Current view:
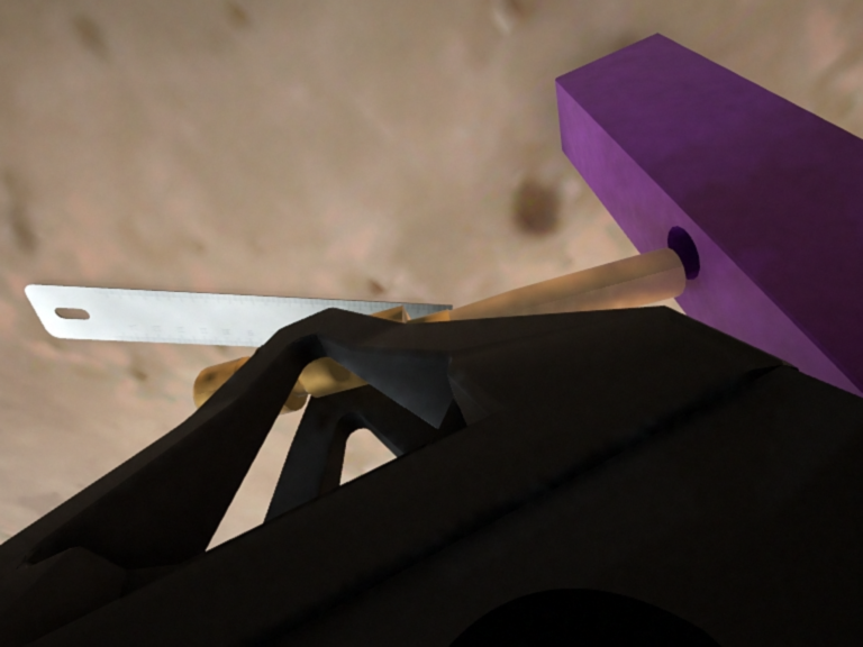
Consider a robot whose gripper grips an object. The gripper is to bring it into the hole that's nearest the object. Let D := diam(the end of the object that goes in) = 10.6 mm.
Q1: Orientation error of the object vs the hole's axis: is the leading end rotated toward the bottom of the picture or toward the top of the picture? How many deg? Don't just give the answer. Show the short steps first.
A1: Leading end at (670, 272)
50 mm back along its center line: (443, 333)
If it were straight, that would be at (449, 344)
The difference has a component of 12.7 px toward the top of the picture
At about 4.33 px/mm, that's 12.7 / 4.33 = 2.9 mm
Its tail end leans asin(2.9 / 50) = 3° that way, so its leading end points toward the bottom of the picture
Answer: Down, 3 deg

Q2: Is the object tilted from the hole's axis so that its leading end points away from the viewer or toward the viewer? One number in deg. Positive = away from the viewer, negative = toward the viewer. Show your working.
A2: Leading end at (670, 272)
50 mm back along its center line: (443, 333)
If it were straight, that would be at (449, 344)
The difference has a component of 3.0 px toward the viewer
At about 0.7 px/mm, that's 3.0 / 0.7 = 4.3 mm
Its tail end leans asin(4.3 / 50) = 5° that way, so its leading end points away from the viewer
Answer: +5

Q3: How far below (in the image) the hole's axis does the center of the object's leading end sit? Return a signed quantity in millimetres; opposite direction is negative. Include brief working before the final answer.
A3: Leading end at (670, 272), hole at (682, 253)
Gap along the axis ≈ 3.4 mm
Pushed straight in, it lands at (686, 266)
Its miss has a component of 13.8 px toward the bottom of the picture
Scale that way ≈ 4.76 px/mm
Offset = 13.8 / 4.76 = 2.9 mm
Answer: +2.9
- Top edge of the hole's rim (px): (672, 226)
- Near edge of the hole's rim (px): (696, 248)
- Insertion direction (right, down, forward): [0.93, -0.32, -0.19]
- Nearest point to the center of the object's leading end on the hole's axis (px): (665, 258)
